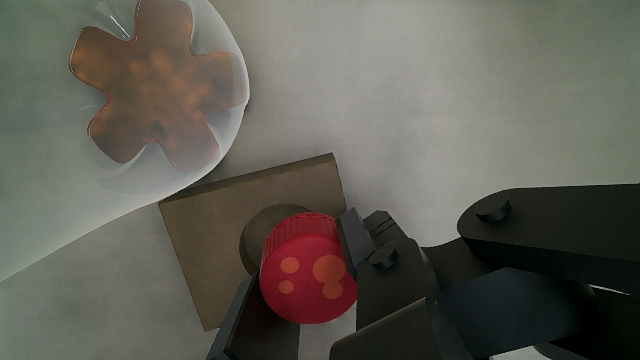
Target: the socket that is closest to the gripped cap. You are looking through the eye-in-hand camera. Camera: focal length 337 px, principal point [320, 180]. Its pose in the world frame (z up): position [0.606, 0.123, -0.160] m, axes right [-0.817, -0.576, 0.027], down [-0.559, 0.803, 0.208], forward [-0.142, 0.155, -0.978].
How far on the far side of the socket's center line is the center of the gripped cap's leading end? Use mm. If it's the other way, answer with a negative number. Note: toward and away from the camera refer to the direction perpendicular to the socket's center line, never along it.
-2.8
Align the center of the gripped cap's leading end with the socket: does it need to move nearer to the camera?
No
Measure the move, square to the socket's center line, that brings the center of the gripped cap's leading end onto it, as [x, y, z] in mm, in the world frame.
[5.4, 6.3, 0.0]
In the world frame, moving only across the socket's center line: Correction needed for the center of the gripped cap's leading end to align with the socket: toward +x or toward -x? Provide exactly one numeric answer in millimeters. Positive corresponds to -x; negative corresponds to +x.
-5.4
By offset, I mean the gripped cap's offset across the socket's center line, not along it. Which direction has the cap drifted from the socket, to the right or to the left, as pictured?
It has drifted to the right.
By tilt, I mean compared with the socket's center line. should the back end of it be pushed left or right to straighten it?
left
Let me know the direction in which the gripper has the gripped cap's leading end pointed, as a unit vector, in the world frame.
[0.08, -0.04, -1.00]
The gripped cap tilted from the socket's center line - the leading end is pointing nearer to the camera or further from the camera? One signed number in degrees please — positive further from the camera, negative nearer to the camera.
-4
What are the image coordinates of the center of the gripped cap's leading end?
[309, 254]
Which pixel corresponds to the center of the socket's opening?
[286, 248]
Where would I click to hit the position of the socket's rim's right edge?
[332, 252]
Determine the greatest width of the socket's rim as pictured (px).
94 px
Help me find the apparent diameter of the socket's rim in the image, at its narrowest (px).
87 px
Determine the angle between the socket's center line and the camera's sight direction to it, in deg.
24 deg
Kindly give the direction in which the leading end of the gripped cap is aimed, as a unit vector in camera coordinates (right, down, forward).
[-0.07, -0.29, 0.96]
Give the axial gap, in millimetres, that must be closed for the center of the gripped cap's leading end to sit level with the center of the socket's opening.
9.6 mm
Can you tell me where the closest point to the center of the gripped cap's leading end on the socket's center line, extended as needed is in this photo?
[284, 261]
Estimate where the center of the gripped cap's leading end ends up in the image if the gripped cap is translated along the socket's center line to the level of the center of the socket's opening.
[309, 243]
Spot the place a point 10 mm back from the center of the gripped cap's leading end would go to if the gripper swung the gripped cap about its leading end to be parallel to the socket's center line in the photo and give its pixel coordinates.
[309, 269]
